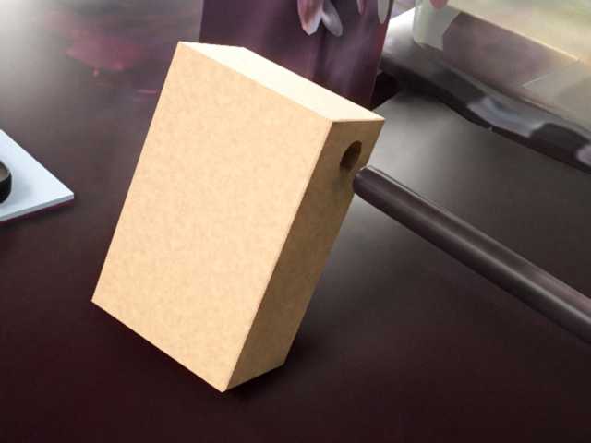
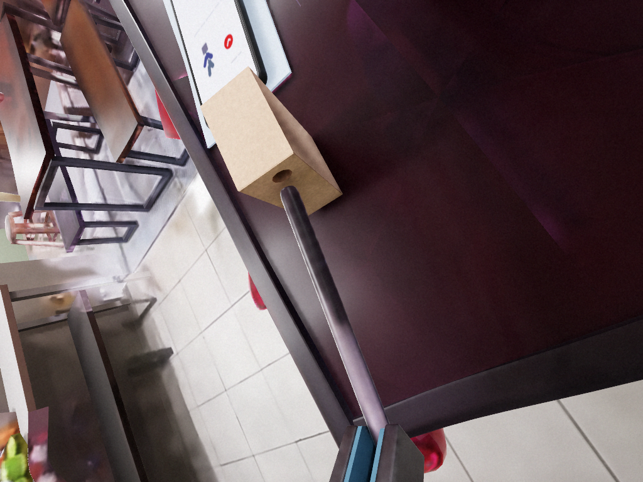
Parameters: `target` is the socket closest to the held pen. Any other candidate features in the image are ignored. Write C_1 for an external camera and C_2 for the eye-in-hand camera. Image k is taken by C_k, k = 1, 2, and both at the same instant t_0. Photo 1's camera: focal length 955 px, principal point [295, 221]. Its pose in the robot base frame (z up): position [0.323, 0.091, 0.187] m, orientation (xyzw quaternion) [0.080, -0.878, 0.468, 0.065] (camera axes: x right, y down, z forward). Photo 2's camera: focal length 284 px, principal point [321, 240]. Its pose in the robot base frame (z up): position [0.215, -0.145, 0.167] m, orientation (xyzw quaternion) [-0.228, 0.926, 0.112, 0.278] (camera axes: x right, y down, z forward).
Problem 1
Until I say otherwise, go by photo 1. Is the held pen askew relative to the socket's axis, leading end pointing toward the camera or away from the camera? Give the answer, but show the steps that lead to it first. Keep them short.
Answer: If it were straight, the held pen would be seen about 68° from end-on
It's seen about 63° from end-on
Its back end leans 68 - 63 = 5° toward the camera, so its leading end points away from the camera
Answer: away
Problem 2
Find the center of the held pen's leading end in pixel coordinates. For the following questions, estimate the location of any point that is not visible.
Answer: [360, 177]
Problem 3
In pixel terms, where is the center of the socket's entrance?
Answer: [350, 157]
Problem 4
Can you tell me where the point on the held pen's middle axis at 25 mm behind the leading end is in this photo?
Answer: [439, 227]
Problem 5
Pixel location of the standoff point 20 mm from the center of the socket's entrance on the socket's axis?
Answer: [416, 192]
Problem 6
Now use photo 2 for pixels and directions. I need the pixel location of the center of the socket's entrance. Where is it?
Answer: [282, 176]
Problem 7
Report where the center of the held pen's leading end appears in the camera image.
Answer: [287, 189]
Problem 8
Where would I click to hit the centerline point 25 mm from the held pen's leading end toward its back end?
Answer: [306, 238]
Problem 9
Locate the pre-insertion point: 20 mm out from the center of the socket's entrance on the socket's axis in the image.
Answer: [300, 213]
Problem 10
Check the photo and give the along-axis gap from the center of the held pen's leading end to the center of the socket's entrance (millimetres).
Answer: 5.4
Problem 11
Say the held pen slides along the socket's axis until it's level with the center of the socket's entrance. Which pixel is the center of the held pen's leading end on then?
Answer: [282, 179]
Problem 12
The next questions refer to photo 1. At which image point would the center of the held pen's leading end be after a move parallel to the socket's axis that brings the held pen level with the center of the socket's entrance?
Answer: [343, 168]
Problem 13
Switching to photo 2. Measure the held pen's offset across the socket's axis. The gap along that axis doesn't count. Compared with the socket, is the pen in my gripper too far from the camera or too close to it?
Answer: It's too far from the camera.
